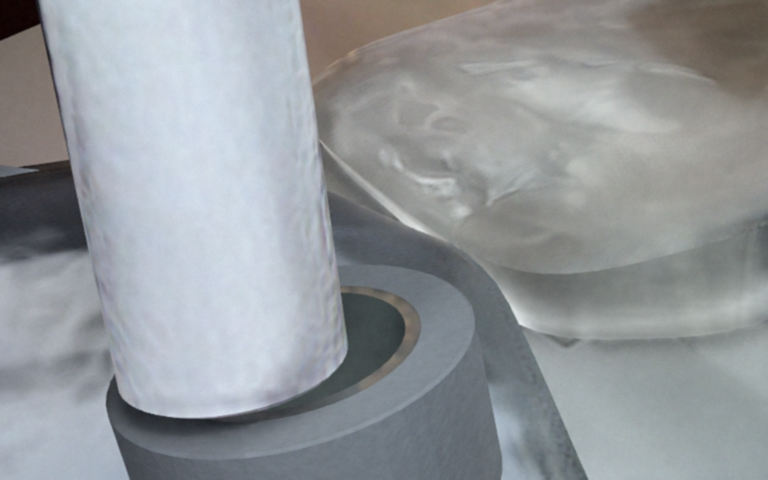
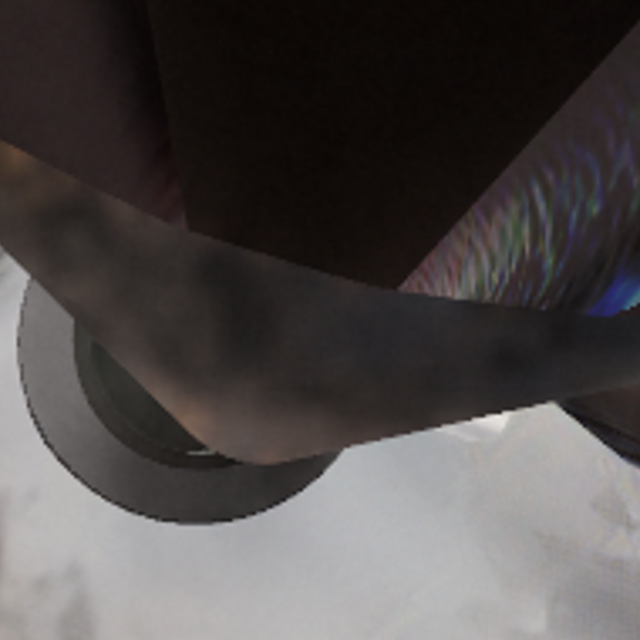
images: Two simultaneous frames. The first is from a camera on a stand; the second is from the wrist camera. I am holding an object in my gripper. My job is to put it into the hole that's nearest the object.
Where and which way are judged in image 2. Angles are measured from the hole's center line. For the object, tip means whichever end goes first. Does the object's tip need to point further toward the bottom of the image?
No
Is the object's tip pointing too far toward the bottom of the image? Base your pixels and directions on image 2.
Yes
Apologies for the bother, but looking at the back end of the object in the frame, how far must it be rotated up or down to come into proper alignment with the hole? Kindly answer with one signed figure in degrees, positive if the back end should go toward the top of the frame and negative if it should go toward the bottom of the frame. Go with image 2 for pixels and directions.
-2°
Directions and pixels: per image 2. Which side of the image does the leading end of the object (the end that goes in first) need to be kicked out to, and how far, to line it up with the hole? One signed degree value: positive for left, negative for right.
6°
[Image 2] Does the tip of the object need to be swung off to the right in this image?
No.
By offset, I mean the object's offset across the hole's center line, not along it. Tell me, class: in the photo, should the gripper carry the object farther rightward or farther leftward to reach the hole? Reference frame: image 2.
It should carry it farther leftward.
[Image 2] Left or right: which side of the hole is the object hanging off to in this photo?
right
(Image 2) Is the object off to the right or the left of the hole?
It's off to the right.
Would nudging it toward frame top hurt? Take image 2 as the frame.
No
